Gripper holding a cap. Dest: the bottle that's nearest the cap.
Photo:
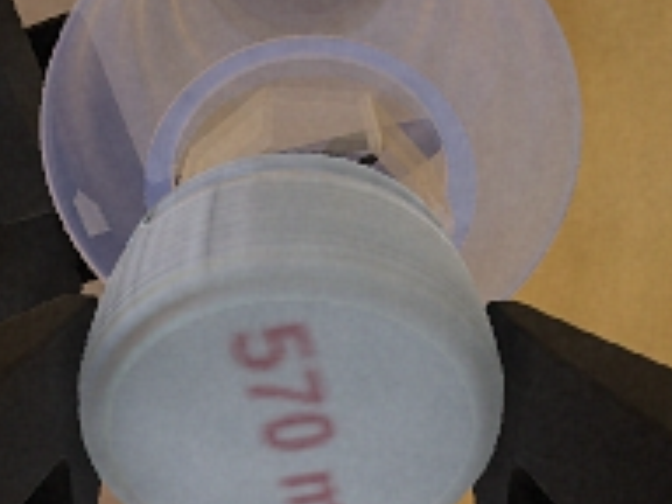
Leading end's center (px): (289, 304)
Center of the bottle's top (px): (310, 267)
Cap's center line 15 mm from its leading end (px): (291, 413)
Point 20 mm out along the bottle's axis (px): (313, 393)
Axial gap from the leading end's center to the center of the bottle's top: 1.9 mm
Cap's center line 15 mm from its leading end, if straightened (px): (287, 400)
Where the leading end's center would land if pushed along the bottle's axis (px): (289, 294)
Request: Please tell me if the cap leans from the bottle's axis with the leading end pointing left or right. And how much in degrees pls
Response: Left, 1 degree
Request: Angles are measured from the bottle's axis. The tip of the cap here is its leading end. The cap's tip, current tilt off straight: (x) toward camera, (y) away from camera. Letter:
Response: x
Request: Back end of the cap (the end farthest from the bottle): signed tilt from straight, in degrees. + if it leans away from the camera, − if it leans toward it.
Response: 5°
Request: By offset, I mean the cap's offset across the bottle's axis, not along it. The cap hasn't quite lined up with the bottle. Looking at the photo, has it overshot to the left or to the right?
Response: It has overshot to the left.
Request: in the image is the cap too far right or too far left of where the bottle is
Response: too far left
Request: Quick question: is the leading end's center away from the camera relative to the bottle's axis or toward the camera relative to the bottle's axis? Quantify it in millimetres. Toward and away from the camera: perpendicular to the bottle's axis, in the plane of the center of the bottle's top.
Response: Away, 2.9 mm
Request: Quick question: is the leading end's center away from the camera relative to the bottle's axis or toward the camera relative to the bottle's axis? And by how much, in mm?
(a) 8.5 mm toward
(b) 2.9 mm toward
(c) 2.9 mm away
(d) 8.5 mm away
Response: c
